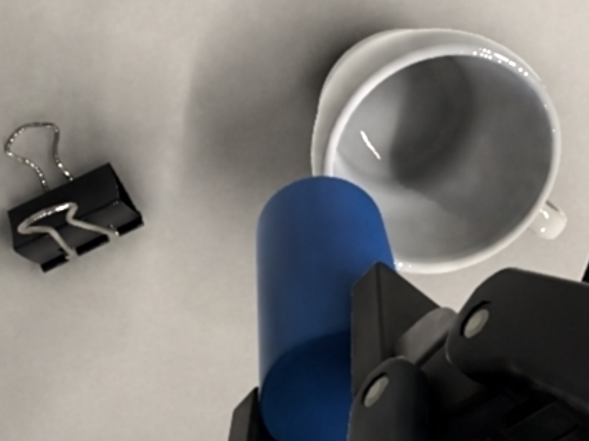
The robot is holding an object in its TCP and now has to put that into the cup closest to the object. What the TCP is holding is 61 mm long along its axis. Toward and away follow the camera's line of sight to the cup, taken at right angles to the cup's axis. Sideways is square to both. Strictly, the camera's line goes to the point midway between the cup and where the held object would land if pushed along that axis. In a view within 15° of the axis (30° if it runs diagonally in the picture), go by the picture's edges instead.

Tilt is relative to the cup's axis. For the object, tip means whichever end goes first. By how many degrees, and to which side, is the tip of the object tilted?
7° to the right

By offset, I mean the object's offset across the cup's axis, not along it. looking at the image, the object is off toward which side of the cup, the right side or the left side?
the left side

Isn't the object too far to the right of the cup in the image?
No

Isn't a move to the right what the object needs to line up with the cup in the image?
Yes
